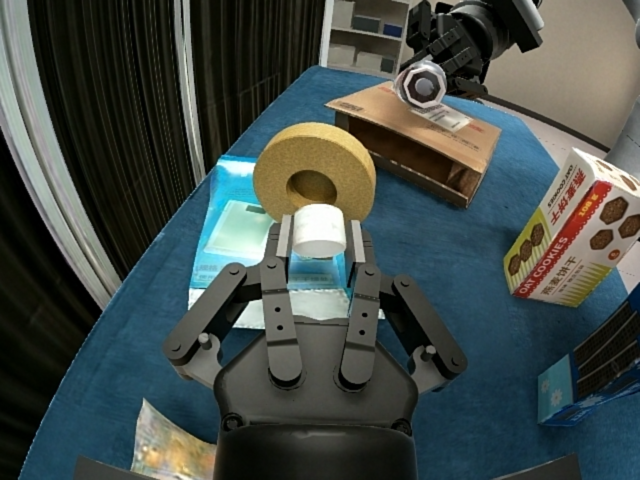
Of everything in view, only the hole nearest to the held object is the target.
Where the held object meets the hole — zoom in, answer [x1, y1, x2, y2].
[270, 130, 410, 270]
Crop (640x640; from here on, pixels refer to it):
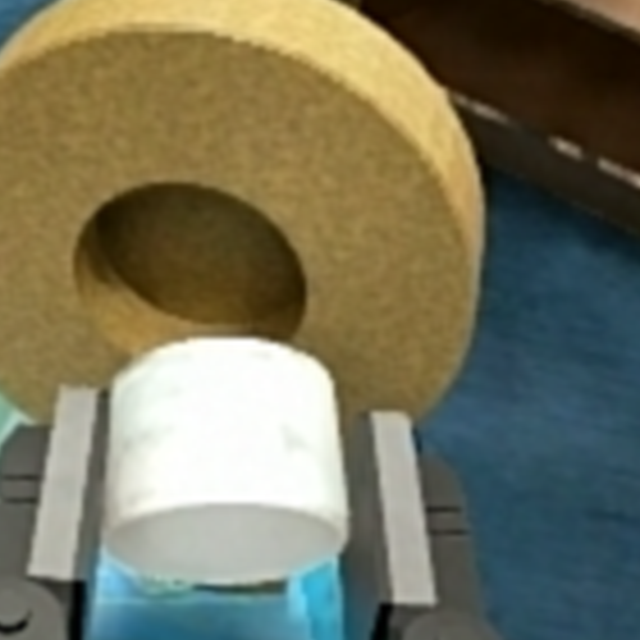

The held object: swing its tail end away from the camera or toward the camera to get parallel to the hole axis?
Toward

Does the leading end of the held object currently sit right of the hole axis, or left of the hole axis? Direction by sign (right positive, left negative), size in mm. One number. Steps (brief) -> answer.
Leading end at [221, 389], hole at [188, 283]
Gap along the axis ≈ 30.8 mm
Pushed straight in, it lands at [260, 264]
Its miss has a component of 62.0 px right
Scale that way ≈ 6.34 px/mm
Offset = 62.0 / 6.34 = 9.8 mm
Answer: 9.8

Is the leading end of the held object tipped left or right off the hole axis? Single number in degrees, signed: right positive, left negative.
-17

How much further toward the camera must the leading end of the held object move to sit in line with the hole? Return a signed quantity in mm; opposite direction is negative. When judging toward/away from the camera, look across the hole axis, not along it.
-8.3

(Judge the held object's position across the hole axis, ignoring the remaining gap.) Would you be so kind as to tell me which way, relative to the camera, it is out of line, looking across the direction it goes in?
Toward the camera

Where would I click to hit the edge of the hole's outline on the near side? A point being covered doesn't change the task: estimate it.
[218, 189]

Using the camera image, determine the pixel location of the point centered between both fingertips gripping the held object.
[227, 479]

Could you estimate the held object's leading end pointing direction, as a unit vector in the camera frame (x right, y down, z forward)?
[-0.02, -0.93, 0.38]

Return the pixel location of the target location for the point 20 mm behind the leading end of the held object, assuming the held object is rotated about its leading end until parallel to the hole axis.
[191, 487]
